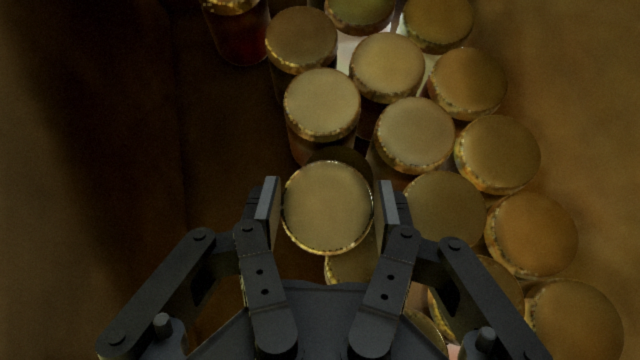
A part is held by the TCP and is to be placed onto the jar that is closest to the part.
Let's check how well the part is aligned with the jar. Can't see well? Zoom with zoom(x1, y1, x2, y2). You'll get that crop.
zoom(220, 90, 450, 320)
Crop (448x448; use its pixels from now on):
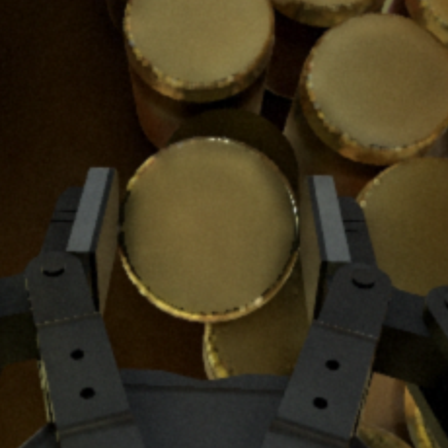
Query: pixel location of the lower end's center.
(208, 229)
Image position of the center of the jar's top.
(228, 172)
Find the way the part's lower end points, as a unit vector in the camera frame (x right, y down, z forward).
[0.01, 0.16, 0.99]
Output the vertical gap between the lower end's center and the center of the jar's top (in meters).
0.014
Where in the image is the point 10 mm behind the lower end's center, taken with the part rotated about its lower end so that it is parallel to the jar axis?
(209, 220)
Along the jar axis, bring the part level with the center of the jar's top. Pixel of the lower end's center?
(207, 241)
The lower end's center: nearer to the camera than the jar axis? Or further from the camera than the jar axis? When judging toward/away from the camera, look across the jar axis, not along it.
nearer
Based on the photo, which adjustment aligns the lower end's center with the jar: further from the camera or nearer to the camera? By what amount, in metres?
0.022 m further
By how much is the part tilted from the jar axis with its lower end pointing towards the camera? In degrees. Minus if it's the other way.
-9
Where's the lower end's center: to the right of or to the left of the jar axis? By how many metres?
0.004 m left
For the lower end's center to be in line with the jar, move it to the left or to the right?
right
